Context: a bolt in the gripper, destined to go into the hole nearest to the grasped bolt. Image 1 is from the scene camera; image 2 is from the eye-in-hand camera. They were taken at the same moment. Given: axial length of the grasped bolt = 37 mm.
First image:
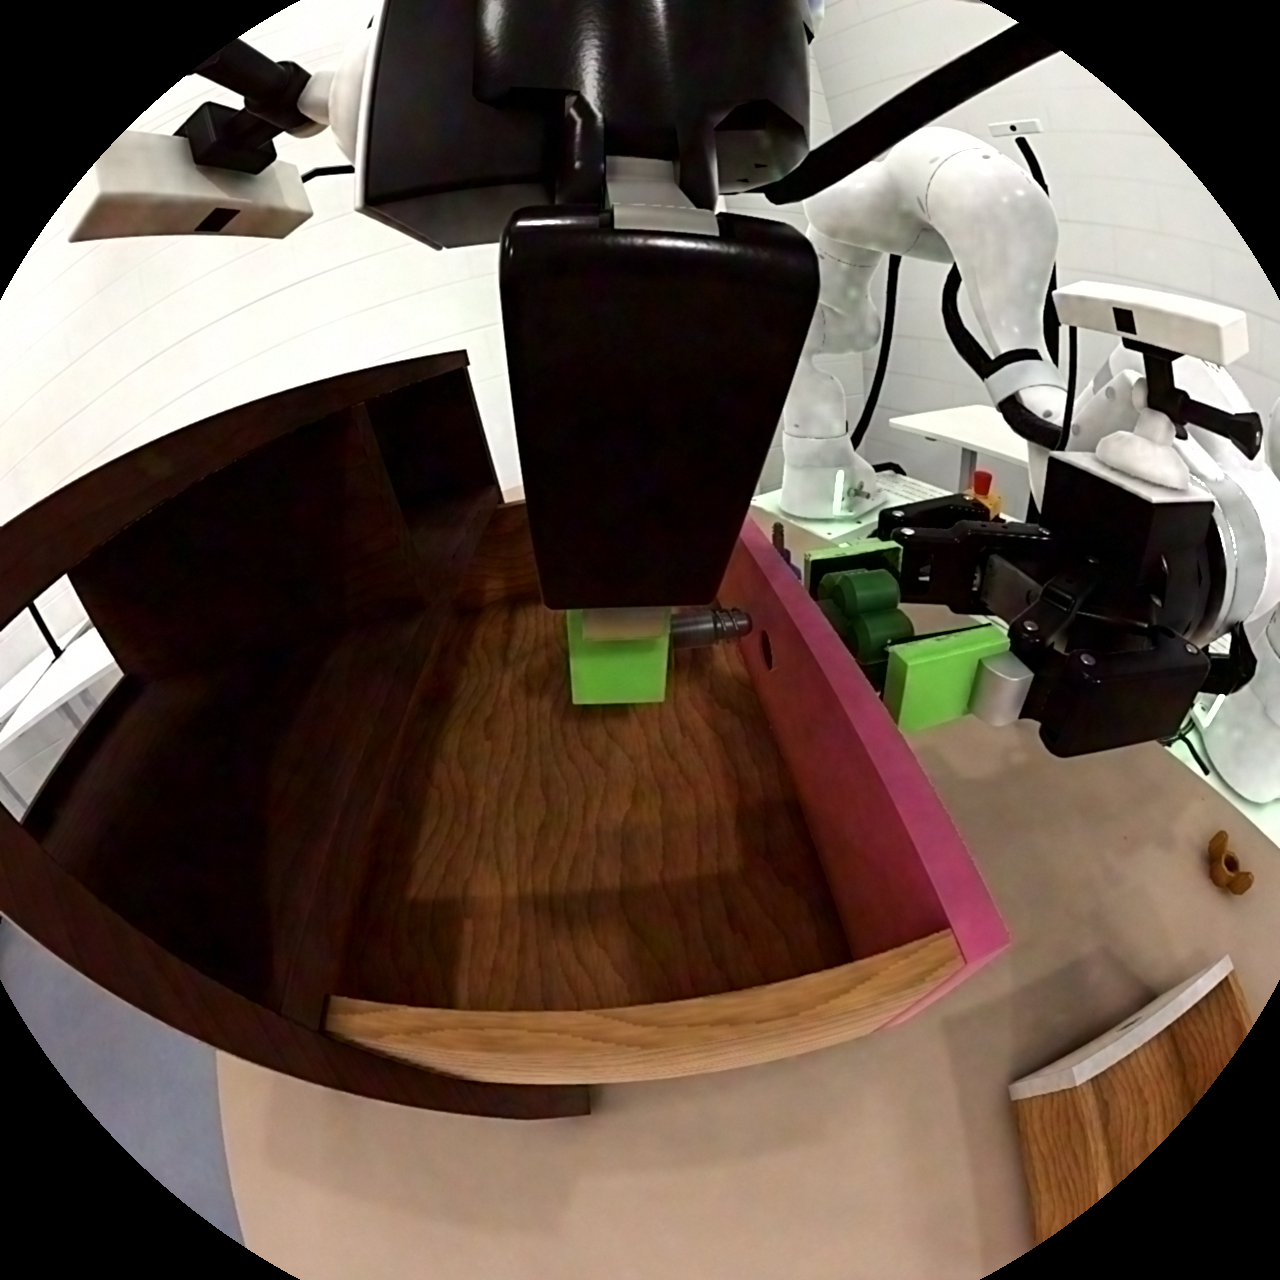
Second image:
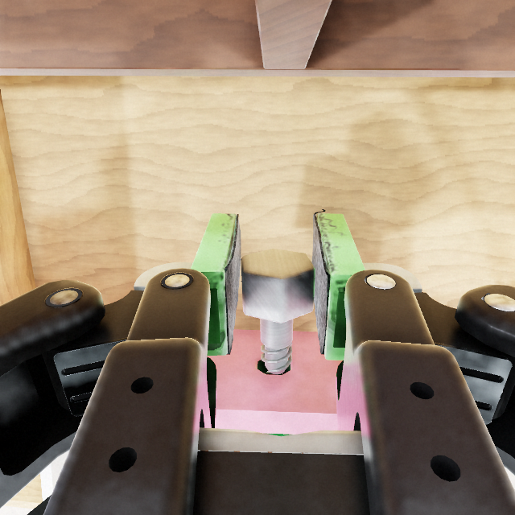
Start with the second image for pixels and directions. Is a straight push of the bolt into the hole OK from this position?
Not yet. Tilt the bolt's tail end 3.4 degrees farther from the camera, pivoting on its leading end. Shift the bolt 0.8 mm left and 9.9 mm farther from the camera. Then guide it straight in.
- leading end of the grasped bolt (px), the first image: (750, 622)
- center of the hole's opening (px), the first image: (765, 650)
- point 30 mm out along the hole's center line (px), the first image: (662, 667)
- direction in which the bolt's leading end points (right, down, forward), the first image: [0.99, -0.12, 0.05]
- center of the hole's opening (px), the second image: (274, 363)
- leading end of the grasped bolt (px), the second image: (276, 369)
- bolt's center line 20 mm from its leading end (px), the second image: (276, 314)
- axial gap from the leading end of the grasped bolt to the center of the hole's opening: 4.3 mm
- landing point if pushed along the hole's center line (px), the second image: (276, 381)
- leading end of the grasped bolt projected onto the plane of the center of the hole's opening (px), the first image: (765, 620)
